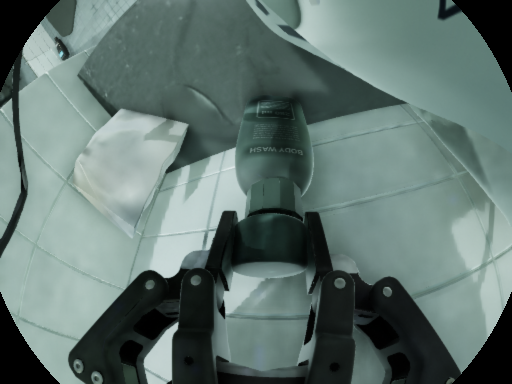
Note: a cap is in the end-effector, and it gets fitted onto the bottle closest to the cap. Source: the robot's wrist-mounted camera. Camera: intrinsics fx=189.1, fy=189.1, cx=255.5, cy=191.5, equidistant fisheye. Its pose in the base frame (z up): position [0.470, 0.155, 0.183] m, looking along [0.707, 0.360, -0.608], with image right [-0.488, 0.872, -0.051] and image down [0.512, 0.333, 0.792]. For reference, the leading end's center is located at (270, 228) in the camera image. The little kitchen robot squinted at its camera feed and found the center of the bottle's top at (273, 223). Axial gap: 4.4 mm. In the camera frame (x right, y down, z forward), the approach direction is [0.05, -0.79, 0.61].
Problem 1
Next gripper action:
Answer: Move the cap 1.7 mm to the right and 2.4 mm away from the viewer. Then push it straight on.

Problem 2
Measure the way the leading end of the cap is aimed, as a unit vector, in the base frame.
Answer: [0.00, 0.01, -1.00]

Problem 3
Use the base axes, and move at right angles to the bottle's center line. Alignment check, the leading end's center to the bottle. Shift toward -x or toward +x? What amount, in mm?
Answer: 1.1 mm +x

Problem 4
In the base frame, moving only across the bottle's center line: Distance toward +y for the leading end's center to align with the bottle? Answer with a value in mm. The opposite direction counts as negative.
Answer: 2.7

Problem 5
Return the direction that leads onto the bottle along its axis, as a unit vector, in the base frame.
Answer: [0.00, 0.00, -1.00]
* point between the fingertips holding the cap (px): (270, 222)
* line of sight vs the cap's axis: 63 degrees
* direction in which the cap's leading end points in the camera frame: [0.06, -0.79, 0.62]
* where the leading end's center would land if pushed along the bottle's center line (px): (270, 221)
